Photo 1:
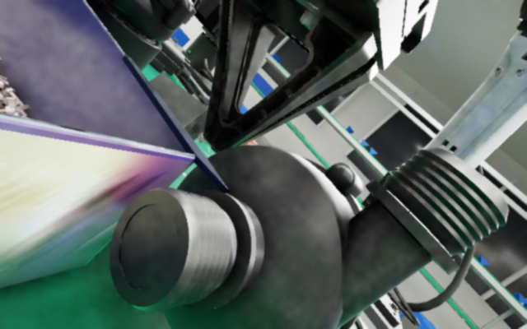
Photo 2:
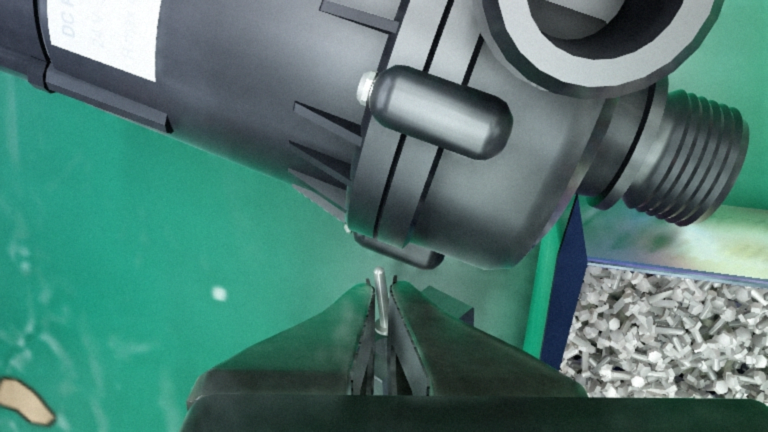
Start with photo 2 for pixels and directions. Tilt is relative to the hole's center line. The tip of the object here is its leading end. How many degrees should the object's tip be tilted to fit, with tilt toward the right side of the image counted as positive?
-3°
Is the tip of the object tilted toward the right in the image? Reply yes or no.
yes
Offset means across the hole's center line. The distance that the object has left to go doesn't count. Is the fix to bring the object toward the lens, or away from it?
Toward the lens, 1.6 mm.
